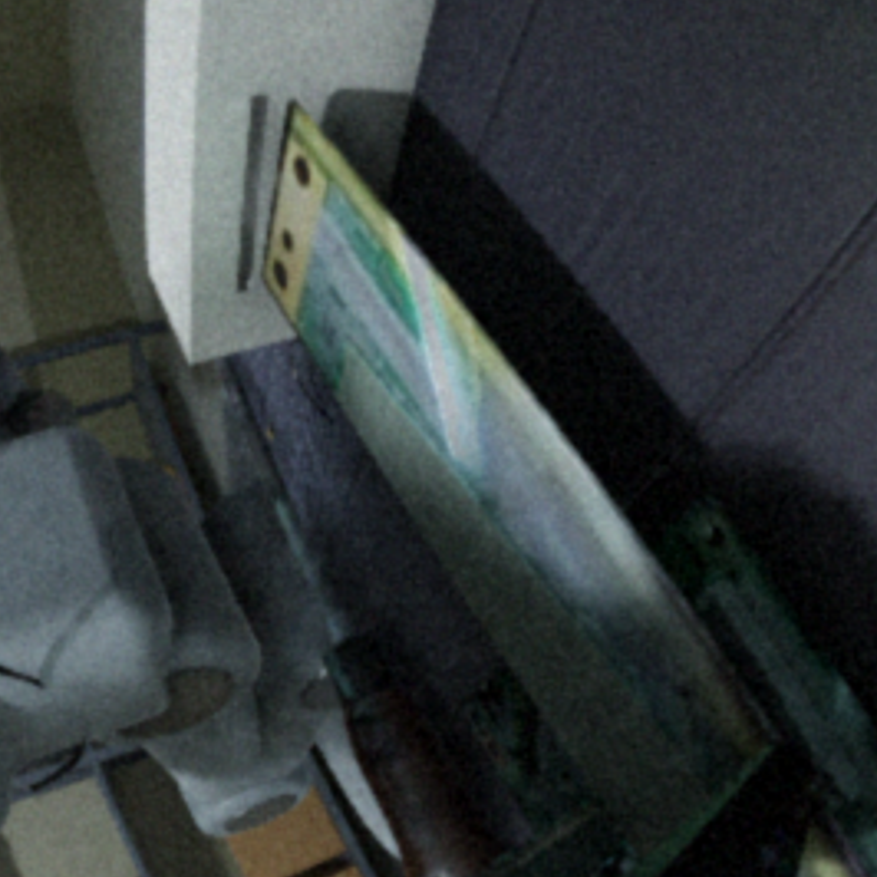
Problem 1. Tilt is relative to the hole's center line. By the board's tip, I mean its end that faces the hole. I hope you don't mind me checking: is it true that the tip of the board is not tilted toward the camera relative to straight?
No
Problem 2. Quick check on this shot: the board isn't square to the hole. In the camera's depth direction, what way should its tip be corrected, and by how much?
Away from the camera, 6°
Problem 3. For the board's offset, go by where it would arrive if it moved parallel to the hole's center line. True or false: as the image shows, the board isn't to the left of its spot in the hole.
True
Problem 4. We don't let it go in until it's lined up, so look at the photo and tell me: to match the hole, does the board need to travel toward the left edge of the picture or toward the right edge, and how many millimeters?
Toward the left edge, 5 mm
